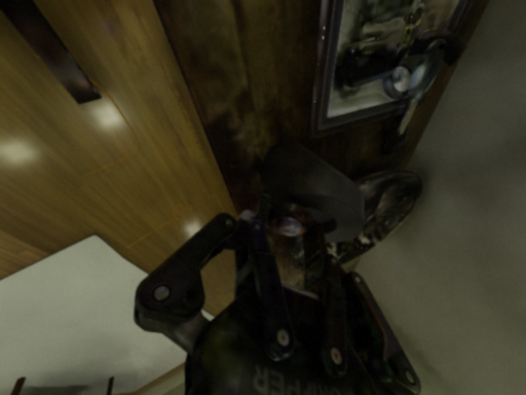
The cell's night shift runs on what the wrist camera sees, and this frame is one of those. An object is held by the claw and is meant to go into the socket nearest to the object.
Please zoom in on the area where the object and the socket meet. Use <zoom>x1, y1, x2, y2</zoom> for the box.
<zoom>200, 120, 370, 290</zoom>
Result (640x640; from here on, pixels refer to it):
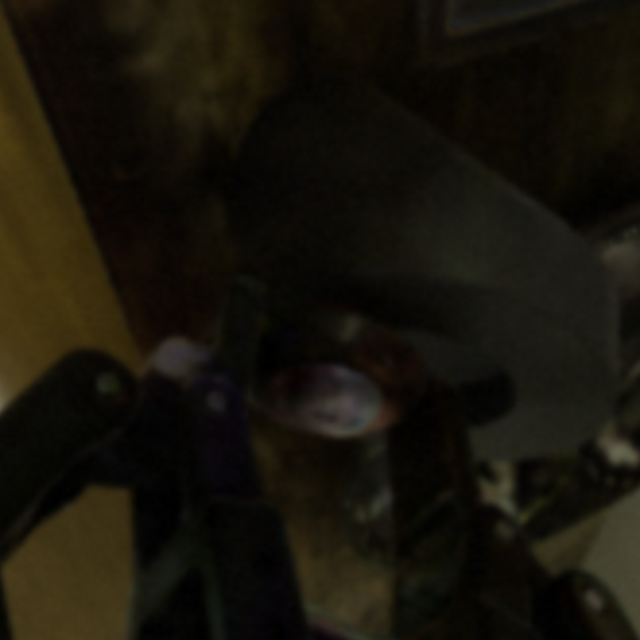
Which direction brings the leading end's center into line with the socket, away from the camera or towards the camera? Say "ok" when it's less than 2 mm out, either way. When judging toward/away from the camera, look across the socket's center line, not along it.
Away
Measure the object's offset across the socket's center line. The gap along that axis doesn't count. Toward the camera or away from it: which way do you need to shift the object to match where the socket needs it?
Away
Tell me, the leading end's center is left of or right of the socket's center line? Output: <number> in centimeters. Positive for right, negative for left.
-2.33
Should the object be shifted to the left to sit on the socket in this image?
No
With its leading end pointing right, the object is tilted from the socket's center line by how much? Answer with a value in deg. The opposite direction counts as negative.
-4
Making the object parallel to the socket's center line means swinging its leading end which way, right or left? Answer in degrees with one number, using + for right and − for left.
4
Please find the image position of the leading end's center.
(330, 326)
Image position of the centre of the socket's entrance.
(412, 383)
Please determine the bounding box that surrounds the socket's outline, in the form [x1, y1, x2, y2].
[318, 328, 516, 429]
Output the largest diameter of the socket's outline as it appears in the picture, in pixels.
201
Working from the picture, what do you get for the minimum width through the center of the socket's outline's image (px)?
93
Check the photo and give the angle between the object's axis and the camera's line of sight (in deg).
57
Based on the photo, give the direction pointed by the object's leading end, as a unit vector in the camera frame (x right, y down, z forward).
[0.23, -0.80, 0.56]
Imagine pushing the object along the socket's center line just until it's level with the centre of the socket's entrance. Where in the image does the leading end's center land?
(332, 319)
